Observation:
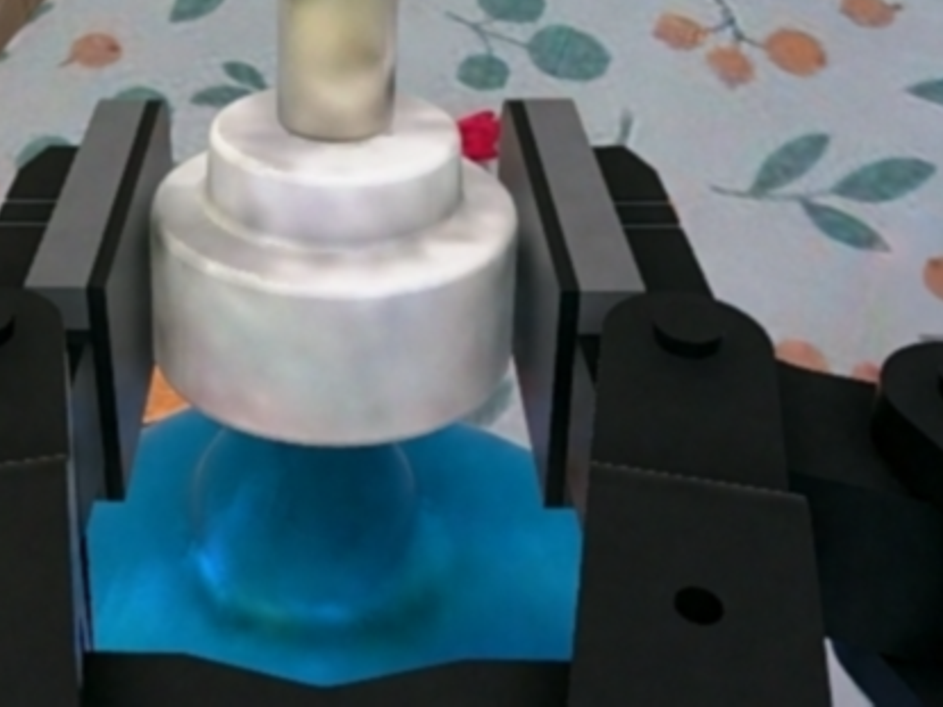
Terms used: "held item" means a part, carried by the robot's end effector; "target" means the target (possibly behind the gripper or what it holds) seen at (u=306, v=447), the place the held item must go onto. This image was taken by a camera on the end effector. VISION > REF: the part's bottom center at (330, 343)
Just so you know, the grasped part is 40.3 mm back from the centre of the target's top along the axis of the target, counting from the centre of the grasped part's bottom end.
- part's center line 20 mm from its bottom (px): (334, 163)
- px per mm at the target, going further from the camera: 7.0
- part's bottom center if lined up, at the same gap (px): (313, 254)
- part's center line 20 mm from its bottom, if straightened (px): (337, 218)
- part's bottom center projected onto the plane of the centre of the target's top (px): (320, 531)
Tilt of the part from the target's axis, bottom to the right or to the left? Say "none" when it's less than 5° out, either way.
none
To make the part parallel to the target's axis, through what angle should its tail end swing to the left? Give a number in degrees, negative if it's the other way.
-1
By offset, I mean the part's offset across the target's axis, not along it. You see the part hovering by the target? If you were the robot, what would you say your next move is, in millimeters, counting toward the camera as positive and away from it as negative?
-11 mm
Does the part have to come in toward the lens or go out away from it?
out
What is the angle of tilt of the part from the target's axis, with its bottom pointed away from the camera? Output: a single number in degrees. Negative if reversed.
-25
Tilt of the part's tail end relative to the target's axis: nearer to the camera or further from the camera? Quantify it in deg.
25° further
